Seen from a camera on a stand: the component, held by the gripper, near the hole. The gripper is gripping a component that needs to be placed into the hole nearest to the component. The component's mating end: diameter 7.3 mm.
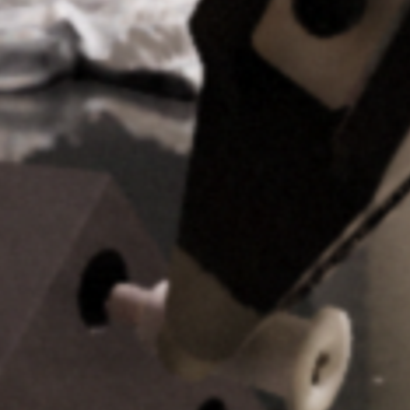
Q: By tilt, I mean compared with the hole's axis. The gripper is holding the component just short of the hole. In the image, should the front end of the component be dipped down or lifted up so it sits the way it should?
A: down
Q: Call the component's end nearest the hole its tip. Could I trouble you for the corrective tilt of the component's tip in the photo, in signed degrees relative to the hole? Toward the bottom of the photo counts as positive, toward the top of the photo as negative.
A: +8°
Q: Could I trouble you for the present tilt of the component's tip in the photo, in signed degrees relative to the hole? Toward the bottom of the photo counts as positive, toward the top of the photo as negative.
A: -8°
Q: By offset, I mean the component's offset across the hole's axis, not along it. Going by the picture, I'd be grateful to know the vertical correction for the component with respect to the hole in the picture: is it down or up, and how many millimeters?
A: Up, 0.8 mm
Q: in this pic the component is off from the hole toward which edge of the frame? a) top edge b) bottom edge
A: b
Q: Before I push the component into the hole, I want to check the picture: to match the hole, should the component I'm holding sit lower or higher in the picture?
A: higher
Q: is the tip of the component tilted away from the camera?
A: no
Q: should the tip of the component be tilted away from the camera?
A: yes
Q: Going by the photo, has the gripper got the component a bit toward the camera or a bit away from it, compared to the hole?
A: A bit toward the camera, 2.0 mm.
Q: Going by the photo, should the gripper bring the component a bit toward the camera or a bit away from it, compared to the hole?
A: A bit away from the camera, 2.0 mm.
